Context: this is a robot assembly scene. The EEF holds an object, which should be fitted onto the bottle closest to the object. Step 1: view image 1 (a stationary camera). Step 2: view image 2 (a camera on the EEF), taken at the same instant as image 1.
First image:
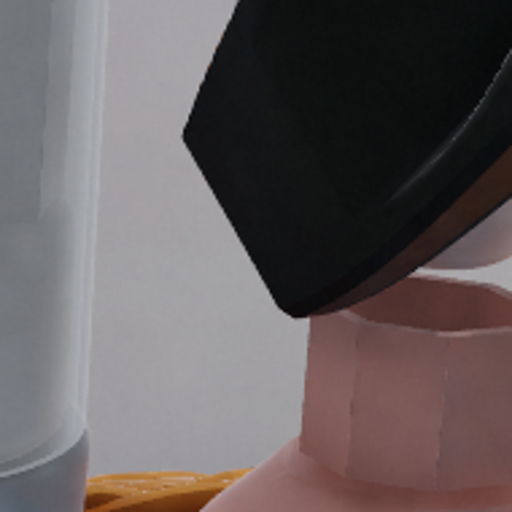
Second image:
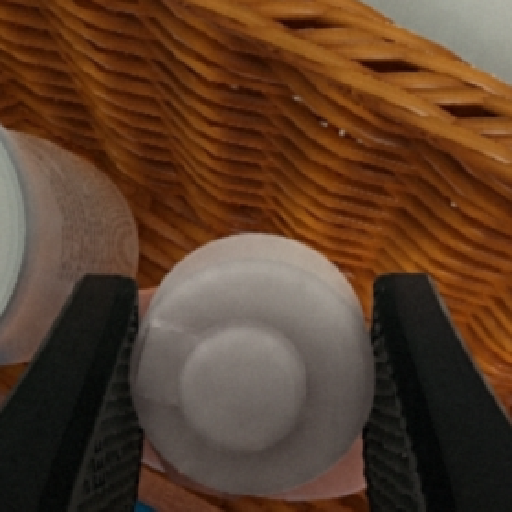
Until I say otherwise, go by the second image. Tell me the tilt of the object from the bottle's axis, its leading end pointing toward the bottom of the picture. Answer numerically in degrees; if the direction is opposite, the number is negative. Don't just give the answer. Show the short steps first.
Leading end at (255, 338)
10 mm back along its center line: (253, 367)
If it were straight, that would be at (252, 343)
The difference has a component of 24.0 px toward the bottom of the picture
At about 9.56 px/mm, that's 24.0 / 9.56 = 2.5 mm
Its back end leans asin(2.5 / 10) = 14° that way, so its leading end points toward the top of the picture
Answer: -14

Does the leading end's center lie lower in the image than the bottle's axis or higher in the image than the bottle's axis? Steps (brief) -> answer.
Leading end at (255, 338), bottle at (224, 416)
Gap along the axis ≈ 6.0 mm
Pushed straight on, it lands at (257, 336)
Its miss has a component of 80.1 px toward the top of the picture
Scale that way ≈ 8.42 px/mm
Offset = 80.1 / 8.42 = 9.5 mm
Answer: higher

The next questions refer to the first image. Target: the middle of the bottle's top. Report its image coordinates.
(430, 303)

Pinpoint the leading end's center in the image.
(385, 206)

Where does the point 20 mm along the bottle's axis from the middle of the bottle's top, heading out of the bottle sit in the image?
(450, 76)

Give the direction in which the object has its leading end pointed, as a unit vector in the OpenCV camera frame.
[-0.27, 0.89, 0.37]

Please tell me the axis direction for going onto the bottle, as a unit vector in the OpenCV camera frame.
[-0.08, 0.97, 0.22]

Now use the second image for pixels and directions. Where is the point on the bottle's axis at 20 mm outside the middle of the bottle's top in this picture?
(212, 441)

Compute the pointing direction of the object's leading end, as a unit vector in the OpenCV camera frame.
[0.02, -0.16, 0.99]

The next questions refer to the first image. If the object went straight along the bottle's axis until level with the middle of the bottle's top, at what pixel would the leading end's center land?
(379, 271)

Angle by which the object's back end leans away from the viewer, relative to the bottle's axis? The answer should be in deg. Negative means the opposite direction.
-10
